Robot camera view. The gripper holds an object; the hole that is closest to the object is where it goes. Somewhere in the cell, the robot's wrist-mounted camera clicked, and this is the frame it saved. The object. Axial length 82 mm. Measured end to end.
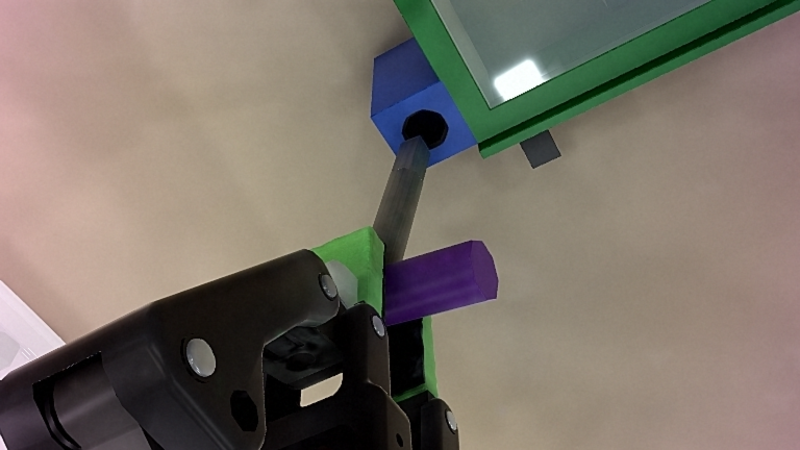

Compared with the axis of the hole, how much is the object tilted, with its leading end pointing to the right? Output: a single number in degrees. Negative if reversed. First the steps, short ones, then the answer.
Leading end at (416, 144)
50 mm back along its center line: (387, 240)
If it were straight, that would be at (420, 232)
The difference has a component of 33.7 px to the left
At about 3.45 px/mm, that's 33.7 / 3.45 = 9.8 mm
Its rear end leans asin(9.8 / 50) = 11° that way, so its leading end points to the right
Final answer: +11
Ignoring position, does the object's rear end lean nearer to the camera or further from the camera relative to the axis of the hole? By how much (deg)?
further, 4°
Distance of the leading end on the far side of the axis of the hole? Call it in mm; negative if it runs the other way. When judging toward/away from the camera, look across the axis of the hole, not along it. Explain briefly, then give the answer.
Leading end at (416, 144), hole at (425, 130)
Gap along the axis ≈ 3.9 mm
Pushed straight in, it lands at (416, 138)
Its miss has a component of 7.8 px further from the camera
Scale that way ≈ 2.52 px/mm
Offset = 7.8 / 2.52 = 3.1 mm
Final answer: +3.1
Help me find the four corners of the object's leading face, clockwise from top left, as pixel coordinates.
(403, 139), (420, 133), (430, 148), (413, 155)
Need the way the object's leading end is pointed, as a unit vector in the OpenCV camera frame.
[0.19, -0.65, 0.74]
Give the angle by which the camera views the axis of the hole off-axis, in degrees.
29°
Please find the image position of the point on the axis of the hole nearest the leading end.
(425, 136)
